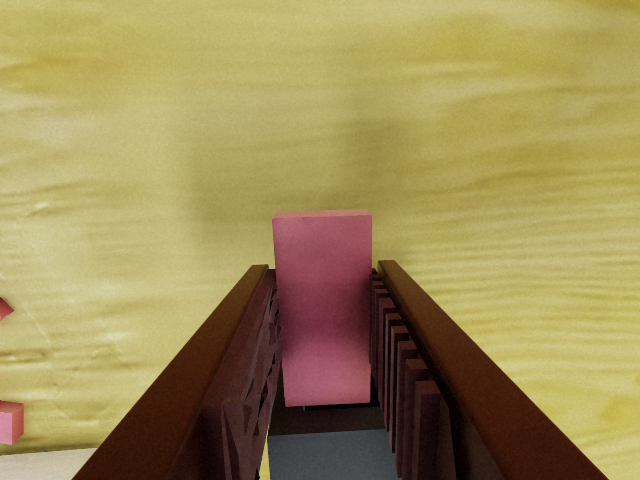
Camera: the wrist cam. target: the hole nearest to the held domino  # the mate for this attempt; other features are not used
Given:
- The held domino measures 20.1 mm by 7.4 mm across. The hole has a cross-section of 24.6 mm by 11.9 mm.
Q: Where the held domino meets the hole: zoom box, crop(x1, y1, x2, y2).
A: crop(180, 180, 470, 470)
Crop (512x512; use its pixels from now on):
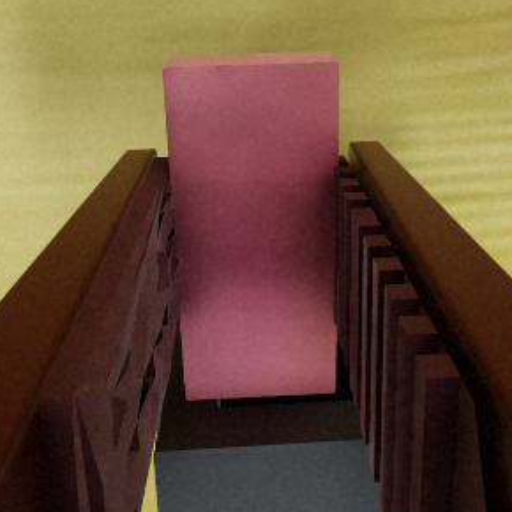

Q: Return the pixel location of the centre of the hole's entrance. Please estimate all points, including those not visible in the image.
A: (303, 371)

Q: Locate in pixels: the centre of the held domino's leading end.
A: (259, 378)

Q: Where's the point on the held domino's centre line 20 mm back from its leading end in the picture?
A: (255, 249)

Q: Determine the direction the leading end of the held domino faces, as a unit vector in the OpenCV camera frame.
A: [0.03, 0.96, 0.27]

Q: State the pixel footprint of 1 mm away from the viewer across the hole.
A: 4.8

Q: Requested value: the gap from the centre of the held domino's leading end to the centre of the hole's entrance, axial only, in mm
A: 1

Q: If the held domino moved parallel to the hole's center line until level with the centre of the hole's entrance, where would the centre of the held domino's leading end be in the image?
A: (259, 382)

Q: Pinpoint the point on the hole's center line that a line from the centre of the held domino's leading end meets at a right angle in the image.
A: (303, 367)

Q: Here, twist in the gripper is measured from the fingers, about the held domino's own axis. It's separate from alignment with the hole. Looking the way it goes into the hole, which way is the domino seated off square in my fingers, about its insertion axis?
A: Counterclockwise

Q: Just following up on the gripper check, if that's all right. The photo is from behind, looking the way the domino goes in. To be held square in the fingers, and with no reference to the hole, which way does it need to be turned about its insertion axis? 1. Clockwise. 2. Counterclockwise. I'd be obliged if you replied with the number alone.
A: 1

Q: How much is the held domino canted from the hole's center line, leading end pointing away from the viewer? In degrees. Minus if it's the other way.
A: 2

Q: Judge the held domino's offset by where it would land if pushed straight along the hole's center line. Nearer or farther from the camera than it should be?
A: nearer

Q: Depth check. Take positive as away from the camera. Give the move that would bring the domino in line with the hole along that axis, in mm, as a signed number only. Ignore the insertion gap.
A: +2

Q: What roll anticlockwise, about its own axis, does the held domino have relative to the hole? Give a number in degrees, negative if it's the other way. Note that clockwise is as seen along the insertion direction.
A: -1
